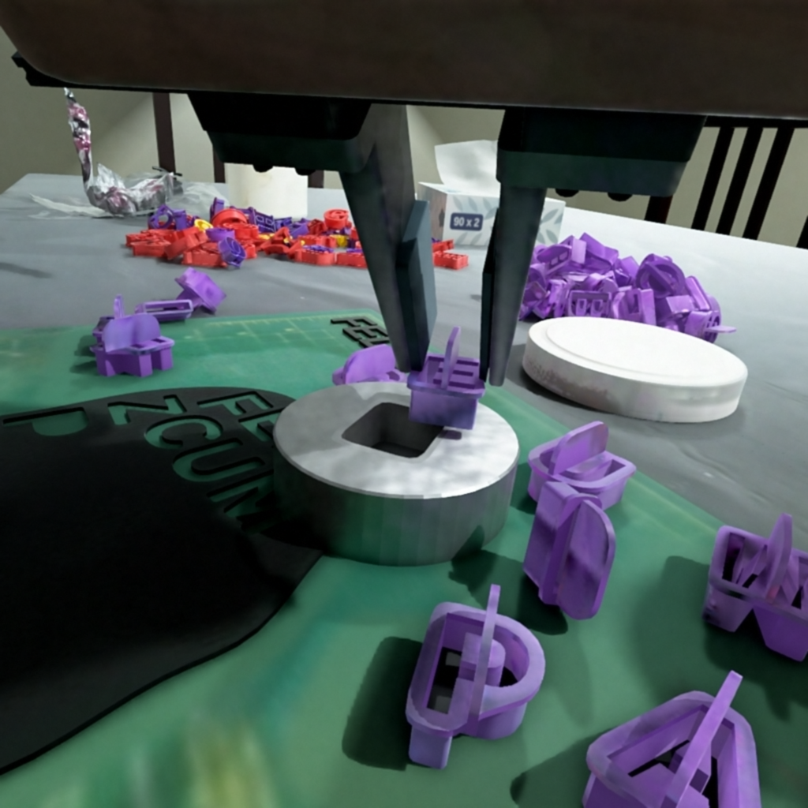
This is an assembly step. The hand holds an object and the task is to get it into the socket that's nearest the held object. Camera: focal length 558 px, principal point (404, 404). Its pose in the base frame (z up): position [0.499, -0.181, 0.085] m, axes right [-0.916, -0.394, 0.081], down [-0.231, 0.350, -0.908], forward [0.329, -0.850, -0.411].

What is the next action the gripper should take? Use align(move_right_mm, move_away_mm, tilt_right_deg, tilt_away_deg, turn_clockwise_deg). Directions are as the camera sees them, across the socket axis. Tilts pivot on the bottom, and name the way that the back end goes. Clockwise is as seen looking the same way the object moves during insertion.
align(-13.3, -8.5, 1, 1, 11)
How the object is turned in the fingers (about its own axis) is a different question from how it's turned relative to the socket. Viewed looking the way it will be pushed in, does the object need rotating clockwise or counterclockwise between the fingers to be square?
clockwise
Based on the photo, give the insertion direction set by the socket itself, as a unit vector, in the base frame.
[0.00, 0.00, -1.00]
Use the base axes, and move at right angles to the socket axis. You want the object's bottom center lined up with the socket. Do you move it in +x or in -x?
+x
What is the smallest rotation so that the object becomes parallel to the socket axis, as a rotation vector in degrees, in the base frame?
[1, -1, 0]
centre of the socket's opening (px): (397, 427)
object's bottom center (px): (446, 407)
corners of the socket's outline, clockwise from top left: (335, 437), (382, 400), (453, 418), (416, 461)
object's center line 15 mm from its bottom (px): (451, 360)
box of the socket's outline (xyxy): [335, 400, 453, 461]
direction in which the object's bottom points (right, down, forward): [-0.07, 0.90, 0.42]
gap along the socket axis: 4 mm
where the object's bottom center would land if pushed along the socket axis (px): (444, 419)
